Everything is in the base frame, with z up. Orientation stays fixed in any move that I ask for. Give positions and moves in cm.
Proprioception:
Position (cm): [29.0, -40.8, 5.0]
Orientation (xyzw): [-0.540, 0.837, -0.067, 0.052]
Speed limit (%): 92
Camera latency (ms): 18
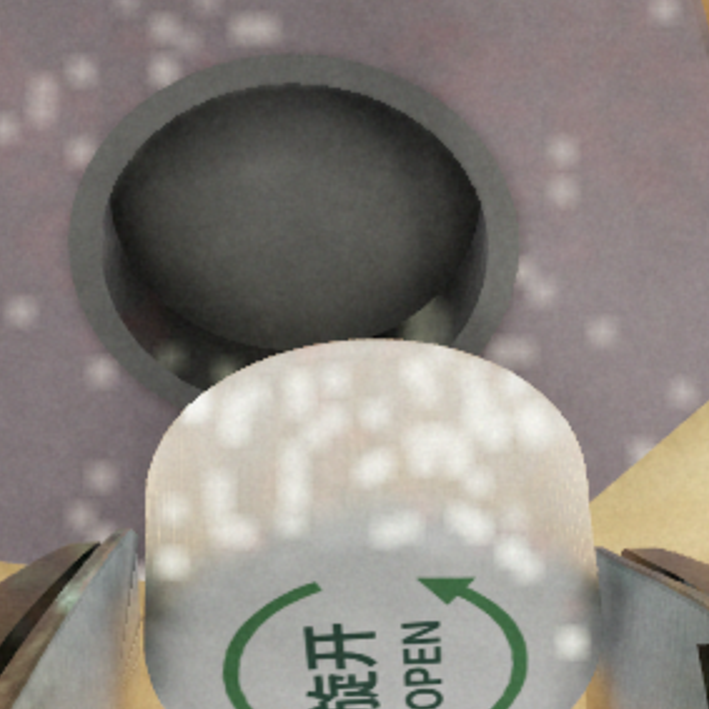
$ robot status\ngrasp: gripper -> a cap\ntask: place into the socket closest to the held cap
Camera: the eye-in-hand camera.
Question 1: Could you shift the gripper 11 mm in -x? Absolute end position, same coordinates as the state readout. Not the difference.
[27.9, -40.8, 5.0]

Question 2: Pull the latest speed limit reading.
92%

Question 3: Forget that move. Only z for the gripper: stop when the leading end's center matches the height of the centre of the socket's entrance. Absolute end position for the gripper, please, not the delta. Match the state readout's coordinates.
[29.0, -40.8, 1.8]
